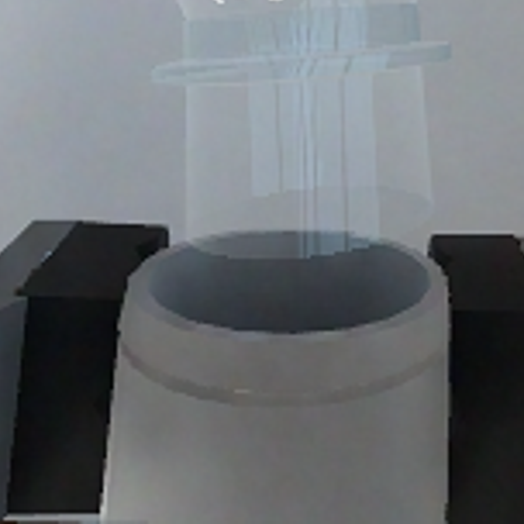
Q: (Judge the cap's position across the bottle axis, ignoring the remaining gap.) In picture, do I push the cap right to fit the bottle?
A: Yes
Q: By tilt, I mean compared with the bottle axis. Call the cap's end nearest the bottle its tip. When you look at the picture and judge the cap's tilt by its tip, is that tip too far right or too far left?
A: The tip is too far right.
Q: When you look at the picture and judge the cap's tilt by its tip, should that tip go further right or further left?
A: The tip should go further left.
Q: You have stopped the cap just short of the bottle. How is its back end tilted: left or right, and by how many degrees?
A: Left, 6.1°
